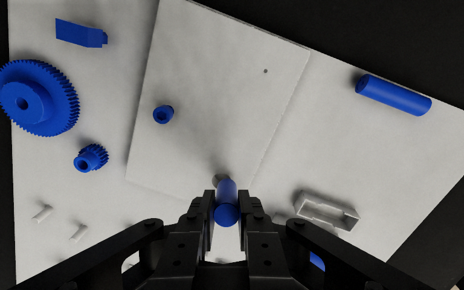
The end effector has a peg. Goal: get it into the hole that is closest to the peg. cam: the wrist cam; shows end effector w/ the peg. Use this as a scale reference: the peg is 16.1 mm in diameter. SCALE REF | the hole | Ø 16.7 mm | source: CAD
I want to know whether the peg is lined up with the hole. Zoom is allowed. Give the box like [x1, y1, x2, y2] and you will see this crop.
[180, 150, 290, 260]
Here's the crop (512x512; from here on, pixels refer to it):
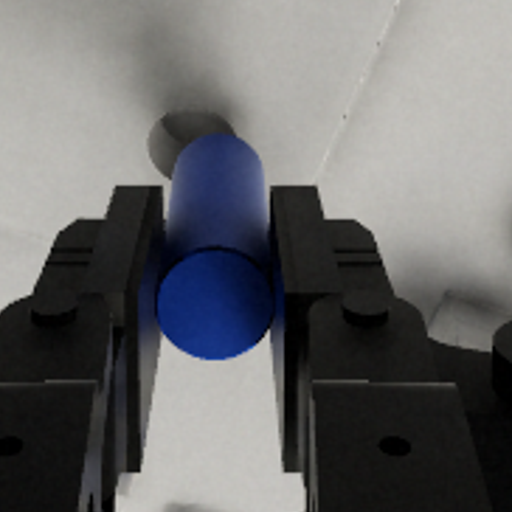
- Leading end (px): [218, 176]
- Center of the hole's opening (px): [192, 147]
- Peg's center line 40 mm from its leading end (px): [215, 275]
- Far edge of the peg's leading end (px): [211, 219]
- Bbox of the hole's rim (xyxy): [147, 107, 238, 185]
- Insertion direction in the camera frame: [0.07, -0.38, 0.92]
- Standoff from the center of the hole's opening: 0.009 m
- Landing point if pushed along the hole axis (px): [222, 150]
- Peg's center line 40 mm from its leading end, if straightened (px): [193, 332]
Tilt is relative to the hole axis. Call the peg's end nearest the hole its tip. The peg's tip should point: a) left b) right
b
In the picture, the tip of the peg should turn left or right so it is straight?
right
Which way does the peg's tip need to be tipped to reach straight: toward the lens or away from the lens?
Toward the lens, by 13.8°.
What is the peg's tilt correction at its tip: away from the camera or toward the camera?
The tip needs 13.8° toward the camera.
